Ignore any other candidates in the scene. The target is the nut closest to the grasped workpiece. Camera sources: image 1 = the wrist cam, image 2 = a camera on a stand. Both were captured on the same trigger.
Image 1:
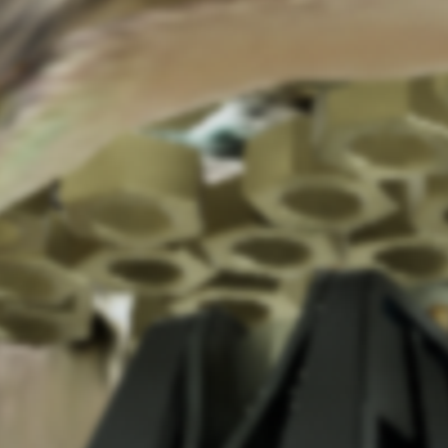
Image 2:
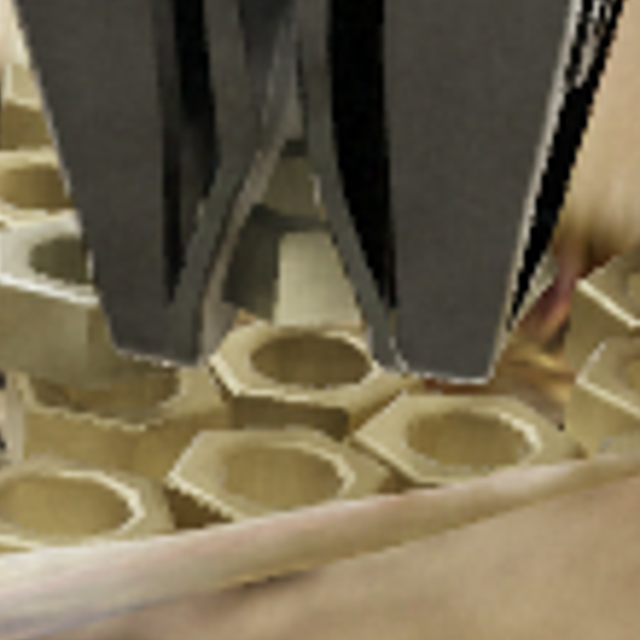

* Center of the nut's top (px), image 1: [320, 206]
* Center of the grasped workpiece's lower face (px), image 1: [311, 345]
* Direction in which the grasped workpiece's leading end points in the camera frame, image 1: [0.02, -0.80, 0.60]
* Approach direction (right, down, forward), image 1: [0.02, -0.83, 0.55]
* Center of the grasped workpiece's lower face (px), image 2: [304, 276]
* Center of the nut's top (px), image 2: [280, 472]
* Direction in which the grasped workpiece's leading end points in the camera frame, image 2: [0.00, 0.78, 0.63]
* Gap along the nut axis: 8.2 mm
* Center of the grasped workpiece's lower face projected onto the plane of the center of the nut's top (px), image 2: [281, 476]
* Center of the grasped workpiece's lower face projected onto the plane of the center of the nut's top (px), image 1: [316, 204]
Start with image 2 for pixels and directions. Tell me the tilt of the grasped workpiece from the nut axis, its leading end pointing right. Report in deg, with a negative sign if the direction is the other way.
+2
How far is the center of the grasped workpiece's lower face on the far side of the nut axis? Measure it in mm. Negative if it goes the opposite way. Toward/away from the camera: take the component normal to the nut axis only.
-0.3
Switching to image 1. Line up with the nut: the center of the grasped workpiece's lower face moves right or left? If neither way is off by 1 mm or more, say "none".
none
